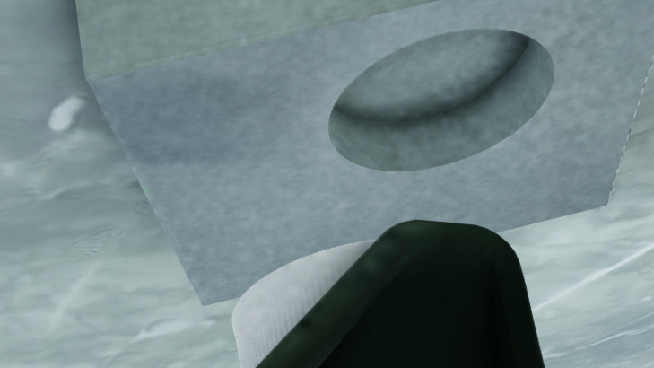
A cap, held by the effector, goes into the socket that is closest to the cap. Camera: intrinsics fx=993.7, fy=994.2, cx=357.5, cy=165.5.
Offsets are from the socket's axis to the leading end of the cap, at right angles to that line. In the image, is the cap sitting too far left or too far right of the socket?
Left
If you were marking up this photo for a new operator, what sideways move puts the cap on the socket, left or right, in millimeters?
Right, 16.9 mm
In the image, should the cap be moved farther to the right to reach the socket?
Yes
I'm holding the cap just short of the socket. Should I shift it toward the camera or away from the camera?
I should shift it away from the camera.
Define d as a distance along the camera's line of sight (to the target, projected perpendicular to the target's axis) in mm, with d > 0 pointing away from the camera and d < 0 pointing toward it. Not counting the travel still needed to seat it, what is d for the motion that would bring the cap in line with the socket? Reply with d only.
5.9
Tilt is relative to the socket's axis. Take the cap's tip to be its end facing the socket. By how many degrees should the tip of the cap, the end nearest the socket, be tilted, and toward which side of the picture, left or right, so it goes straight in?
2° to the left
